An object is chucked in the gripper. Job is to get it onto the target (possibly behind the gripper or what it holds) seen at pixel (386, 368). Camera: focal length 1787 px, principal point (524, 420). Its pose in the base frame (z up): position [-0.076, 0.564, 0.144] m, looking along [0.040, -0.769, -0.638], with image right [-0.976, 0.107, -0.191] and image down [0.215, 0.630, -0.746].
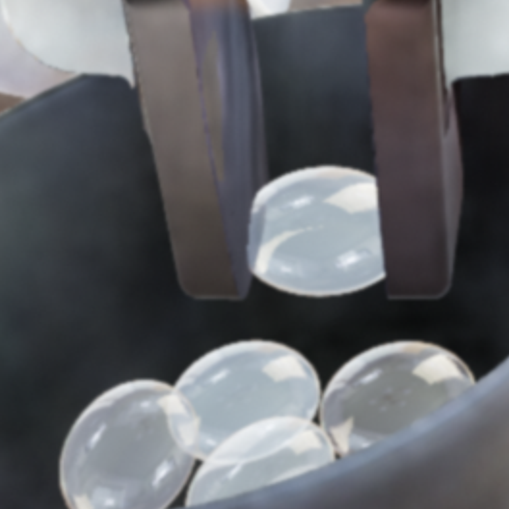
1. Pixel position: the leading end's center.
(327, 257)
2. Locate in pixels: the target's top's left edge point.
(339, 383)
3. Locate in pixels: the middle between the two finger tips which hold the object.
(325, 242)
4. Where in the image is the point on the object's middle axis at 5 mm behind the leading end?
(323, 219)
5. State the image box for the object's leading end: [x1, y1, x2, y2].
[246, 213, 408, 305]
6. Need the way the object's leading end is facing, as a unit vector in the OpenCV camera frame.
[0.02, 0.77, 0.64]
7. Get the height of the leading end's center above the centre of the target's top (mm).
17.3 mm
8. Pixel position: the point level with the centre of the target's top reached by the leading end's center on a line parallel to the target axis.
(366, 376)
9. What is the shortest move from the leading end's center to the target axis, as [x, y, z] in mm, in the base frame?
[-2.5, -0.6, 0.0]
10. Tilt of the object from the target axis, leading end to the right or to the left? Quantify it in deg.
left, 10 deg
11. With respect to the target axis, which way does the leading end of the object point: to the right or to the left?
left
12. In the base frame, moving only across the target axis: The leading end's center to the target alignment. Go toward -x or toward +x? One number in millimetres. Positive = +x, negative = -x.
-2.5
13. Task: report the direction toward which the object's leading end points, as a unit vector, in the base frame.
[0.17, -0.01, -0.98]
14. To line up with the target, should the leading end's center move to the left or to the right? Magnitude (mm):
right, 2.6 mm
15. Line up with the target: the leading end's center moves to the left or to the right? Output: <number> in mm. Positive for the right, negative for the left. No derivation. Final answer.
2.6
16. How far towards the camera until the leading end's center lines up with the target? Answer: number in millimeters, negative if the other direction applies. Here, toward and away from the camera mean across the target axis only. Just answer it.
-0.2
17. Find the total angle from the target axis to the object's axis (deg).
10 deg
